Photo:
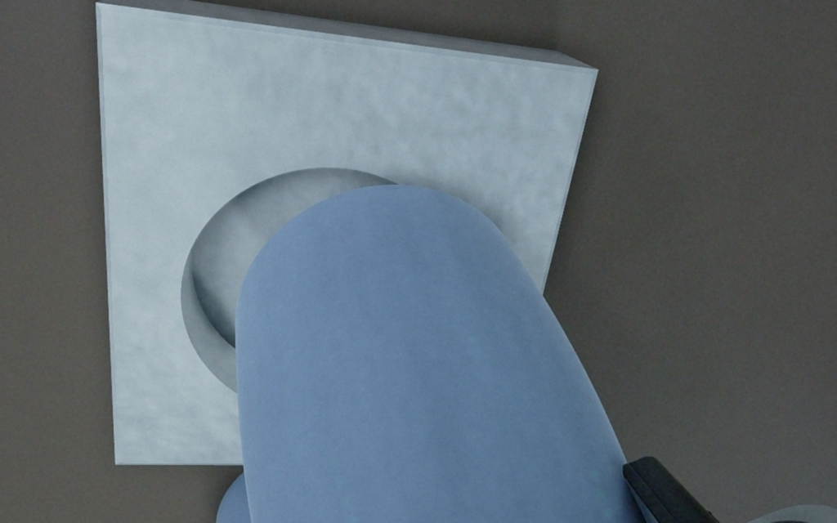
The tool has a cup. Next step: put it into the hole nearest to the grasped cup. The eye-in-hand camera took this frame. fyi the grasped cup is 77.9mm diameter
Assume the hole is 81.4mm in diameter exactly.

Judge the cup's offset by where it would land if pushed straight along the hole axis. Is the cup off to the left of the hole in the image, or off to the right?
It's off to the right.
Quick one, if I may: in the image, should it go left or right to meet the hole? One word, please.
left
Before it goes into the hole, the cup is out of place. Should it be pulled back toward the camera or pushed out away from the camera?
Pushed out
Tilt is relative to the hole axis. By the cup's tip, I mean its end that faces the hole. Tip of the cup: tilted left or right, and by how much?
Left by 2.7°
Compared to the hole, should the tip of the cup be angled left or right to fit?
Right.
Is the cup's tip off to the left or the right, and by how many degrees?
The left, 2.7°
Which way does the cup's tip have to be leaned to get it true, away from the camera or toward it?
Away
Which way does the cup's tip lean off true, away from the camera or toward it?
Toward
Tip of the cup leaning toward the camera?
Yes
